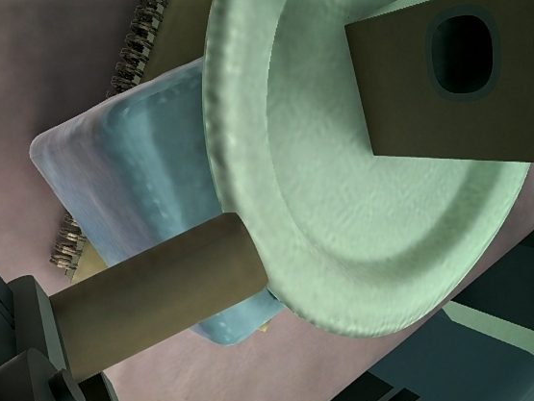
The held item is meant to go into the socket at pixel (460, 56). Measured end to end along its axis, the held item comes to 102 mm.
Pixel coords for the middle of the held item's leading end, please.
(251, 247)

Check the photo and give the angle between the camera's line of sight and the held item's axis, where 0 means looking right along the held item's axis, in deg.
84

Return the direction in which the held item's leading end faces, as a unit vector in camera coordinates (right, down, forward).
[0.90, -0.43, 0.07]

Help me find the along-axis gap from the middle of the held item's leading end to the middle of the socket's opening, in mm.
86.9

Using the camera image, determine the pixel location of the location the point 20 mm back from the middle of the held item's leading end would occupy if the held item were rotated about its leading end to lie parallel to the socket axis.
(171, 302)

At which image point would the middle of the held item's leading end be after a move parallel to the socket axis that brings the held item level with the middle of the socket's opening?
(483, 89)

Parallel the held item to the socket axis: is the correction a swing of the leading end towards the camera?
no

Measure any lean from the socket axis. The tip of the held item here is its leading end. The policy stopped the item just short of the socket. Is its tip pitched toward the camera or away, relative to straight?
Its tip is pitched toward the camera.

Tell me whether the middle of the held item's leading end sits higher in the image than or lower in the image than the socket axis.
lower

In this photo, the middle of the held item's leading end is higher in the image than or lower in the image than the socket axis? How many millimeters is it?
11.3 mm lower

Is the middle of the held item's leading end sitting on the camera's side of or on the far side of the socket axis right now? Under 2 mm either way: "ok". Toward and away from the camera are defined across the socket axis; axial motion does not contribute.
ok

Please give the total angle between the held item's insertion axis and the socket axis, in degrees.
19
